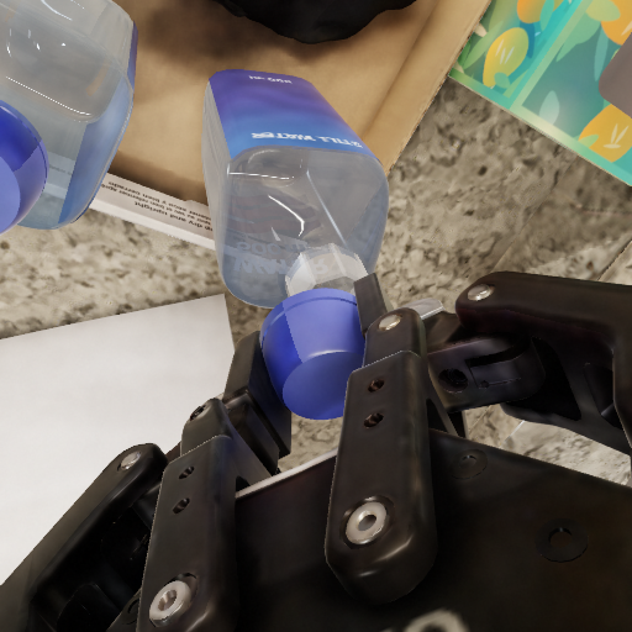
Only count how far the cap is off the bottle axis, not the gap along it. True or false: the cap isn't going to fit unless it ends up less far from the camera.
False
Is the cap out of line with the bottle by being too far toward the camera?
Yes
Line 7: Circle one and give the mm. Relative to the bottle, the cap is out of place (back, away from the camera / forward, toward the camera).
Forward, toward the camera, 4 mm
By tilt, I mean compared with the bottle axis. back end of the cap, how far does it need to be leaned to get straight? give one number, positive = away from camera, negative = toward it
-4°
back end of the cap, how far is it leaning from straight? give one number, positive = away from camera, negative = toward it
+4°
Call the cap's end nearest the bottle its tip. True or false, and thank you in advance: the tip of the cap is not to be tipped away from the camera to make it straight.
False
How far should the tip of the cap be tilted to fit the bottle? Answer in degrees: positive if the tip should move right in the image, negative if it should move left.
-2°
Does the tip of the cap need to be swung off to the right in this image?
No.
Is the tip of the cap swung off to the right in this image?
Yes.
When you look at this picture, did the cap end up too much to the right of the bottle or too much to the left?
left
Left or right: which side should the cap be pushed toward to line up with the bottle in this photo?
right
